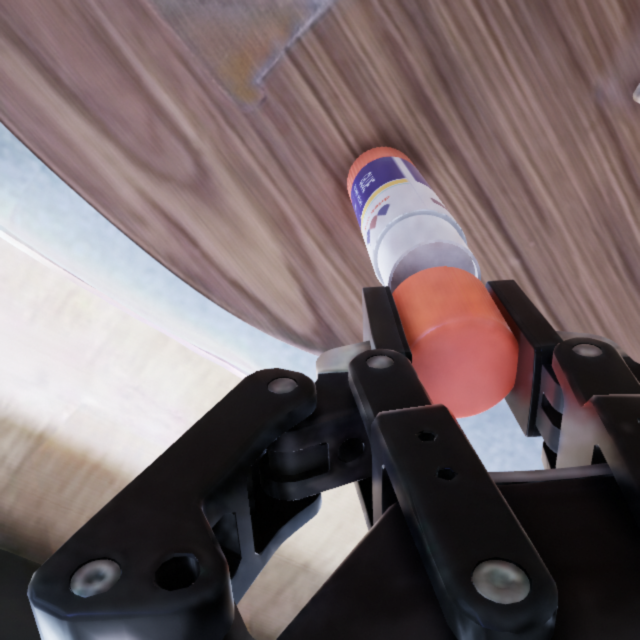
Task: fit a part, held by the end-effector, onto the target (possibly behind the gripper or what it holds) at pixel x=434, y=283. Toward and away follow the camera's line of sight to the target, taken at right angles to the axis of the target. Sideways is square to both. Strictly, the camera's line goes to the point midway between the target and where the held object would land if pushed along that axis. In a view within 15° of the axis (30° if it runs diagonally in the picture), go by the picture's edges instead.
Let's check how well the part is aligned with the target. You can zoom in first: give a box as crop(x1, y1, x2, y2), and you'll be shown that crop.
crop(340, 200, 530, 390)
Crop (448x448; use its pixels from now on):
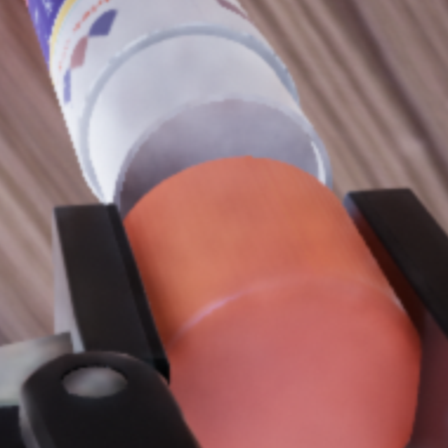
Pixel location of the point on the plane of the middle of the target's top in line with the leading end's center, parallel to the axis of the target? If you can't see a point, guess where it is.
(218, 246)
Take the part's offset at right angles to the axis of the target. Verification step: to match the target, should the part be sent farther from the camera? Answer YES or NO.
NO
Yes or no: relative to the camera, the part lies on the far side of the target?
Yes
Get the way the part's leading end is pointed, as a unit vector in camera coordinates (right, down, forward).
[-0.06, -0.48, 0.87]
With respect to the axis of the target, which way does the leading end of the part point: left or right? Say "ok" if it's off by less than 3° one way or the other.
ok
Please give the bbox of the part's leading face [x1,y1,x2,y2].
[103, 155, 355, 379]
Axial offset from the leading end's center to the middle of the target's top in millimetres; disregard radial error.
6.2 mm
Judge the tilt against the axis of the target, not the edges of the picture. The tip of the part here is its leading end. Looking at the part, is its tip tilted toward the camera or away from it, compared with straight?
toward
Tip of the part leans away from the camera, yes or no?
No
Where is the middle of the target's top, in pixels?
(223, 197)
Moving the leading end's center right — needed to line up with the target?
Yes
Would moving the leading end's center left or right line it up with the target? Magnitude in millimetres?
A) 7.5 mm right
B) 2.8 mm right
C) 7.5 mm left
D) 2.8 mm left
B
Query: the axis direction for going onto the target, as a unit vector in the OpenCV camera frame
[-0.06, -0.45, 0.89]
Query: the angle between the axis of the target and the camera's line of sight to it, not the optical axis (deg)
27
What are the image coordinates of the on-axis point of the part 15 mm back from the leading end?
(262, 345)
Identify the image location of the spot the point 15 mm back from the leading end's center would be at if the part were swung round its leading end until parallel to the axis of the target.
(263, 340)
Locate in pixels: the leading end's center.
(230, 271)
